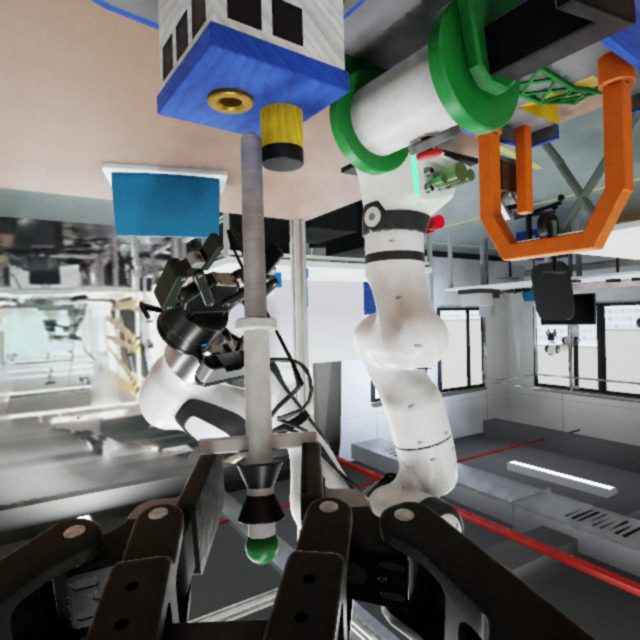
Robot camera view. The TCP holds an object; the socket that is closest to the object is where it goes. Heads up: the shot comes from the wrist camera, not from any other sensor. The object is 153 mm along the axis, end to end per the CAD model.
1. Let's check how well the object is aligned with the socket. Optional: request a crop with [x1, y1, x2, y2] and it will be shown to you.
[170, 30, 330, 190]
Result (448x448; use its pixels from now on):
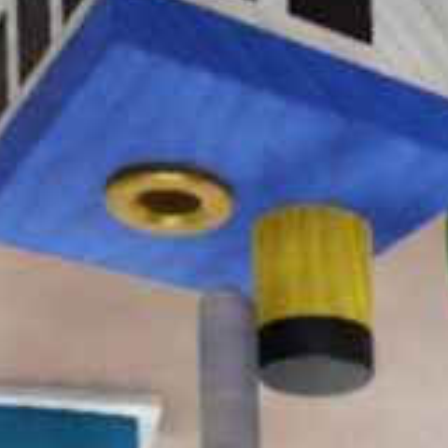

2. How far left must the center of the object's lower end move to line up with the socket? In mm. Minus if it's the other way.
+7.3

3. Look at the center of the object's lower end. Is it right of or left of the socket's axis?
right

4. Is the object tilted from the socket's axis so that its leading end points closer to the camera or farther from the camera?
farther

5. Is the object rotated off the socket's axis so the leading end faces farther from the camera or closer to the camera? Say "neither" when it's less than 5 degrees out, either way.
farther

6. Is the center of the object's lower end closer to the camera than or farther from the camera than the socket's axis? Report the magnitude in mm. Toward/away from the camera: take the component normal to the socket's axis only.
farther, 3.4 mm

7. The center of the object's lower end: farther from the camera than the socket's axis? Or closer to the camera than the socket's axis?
farther

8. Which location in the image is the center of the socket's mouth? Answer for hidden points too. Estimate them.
(169, 208)

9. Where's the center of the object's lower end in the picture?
(226, 293)

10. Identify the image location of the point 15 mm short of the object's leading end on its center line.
(229, 395)

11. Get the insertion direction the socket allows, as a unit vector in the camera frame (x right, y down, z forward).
[-0.02, -1.00, 0.00]

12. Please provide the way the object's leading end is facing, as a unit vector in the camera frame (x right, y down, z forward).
[-0.05, -0.98, 0.17]

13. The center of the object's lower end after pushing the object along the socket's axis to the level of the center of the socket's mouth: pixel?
(224, 222)

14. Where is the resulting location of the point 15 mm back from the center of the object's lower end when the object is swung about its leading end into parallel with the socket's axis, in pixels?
(229, 403)
